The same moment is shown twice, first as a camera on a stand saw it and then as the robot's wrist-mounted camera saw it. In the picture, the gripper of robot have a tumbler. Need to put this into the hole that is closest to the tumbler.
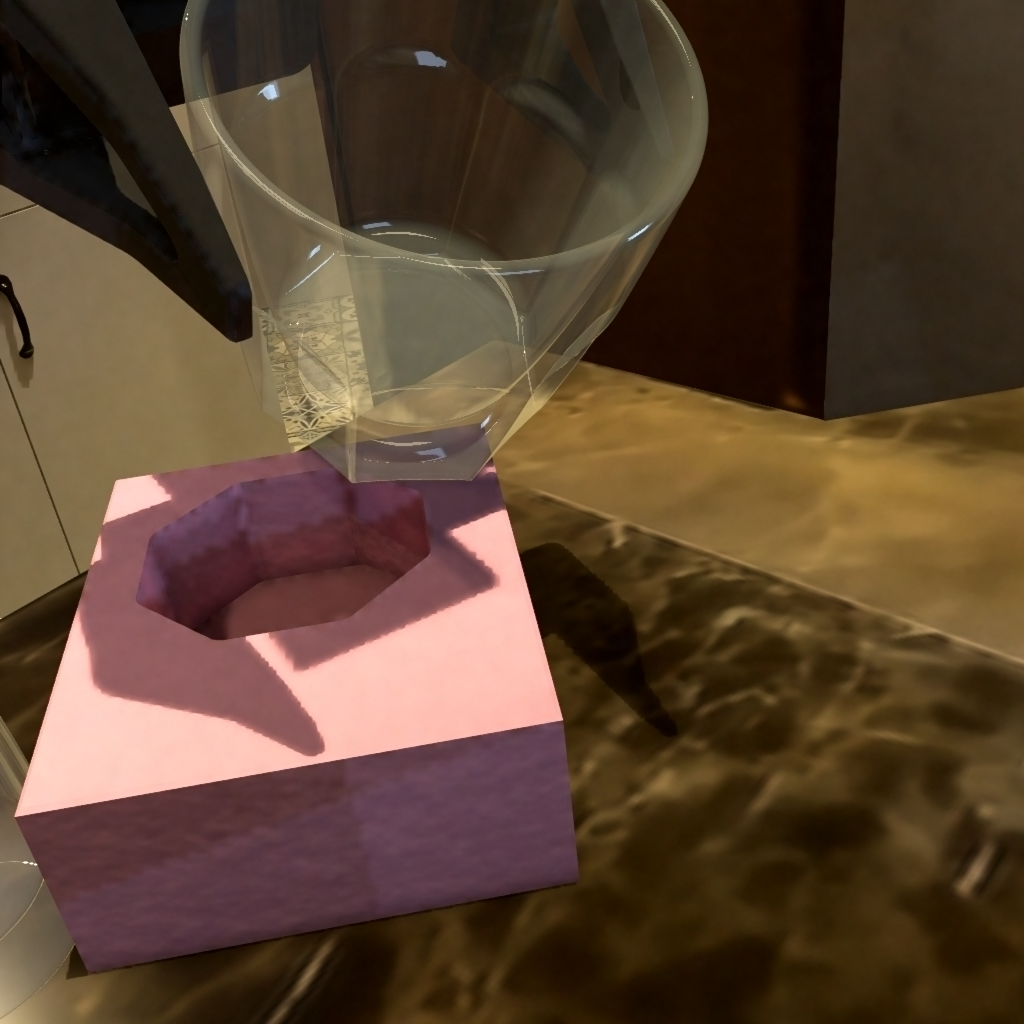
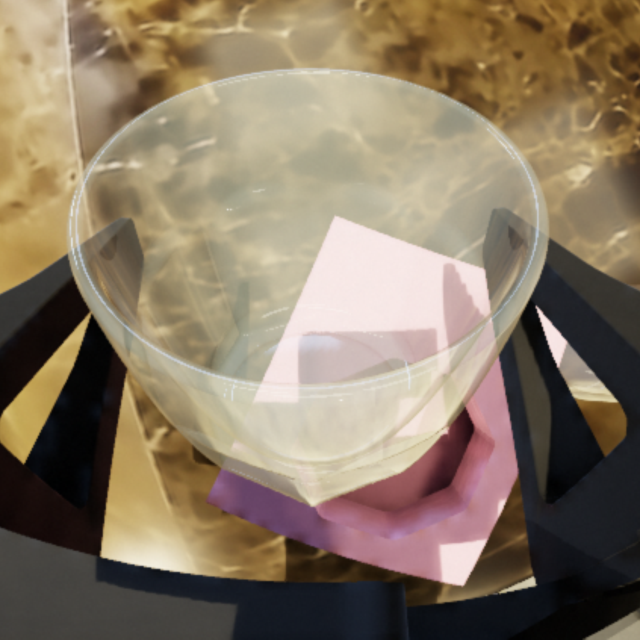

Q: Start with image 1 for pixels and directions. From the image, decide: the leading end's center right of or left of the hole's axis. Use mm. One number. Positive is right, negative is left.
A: +33.6
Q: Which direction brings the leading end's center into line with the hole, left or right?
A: left
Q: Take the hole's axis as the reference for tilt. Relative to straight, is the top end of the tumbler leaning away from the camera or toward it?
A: It leans 34 degrees toward the camera.
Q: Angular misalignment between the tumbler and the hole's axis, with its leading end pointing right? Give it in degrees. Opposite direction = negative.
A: -9
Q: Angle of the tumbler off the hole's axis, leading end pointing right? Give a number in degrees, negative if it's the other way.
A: -9
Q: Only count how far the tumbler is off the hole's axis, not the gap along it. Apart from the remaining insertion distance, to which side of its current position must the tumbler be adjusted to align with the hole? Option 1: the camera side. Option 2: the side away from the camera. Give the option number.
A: 2
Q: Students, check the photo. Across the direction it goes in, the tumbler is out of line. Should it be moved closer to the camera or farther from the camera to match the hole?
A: Farther
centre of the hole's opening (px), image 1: [285, 544]
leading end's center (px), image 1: [400, 362]
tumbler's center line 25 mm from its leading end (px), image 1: [413, 291]
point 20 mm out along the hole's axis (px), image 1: [268, 474]
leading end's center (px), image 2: [314, 402]
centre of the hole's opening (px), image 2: [394, 452]
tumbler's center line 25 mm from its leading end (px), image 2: [312, 357]
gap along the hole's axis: 50.7 mm
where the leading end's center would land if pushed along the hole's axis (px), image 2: [321, 381]
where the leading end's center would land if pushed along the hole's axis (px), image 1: [432, 558]
